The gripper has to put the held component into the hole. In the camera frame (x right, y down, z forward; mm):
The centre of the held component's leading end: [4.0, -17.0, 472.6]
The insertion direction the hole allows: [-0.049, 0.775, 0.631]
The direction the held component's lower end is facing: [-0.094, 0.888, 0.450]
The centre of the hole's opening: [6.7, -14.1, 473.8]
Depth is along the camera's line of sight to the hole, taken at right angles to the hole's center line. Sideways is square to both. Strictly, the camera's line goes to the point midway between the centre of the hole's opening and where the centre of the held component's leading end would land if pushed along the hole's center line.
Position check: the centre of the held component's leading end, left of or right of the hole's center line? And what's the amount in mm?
Left, 2.9 mm

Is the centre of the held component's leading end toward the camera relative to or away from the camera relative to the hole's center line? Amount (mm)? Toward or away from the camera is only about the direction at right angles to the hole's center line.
Away, 0.7 mm

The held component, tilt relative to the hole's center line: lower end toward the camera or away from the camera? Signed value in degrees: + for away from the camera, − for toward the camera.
-12

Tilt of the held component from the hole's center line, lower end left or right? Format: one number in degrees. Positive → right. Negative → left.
-2
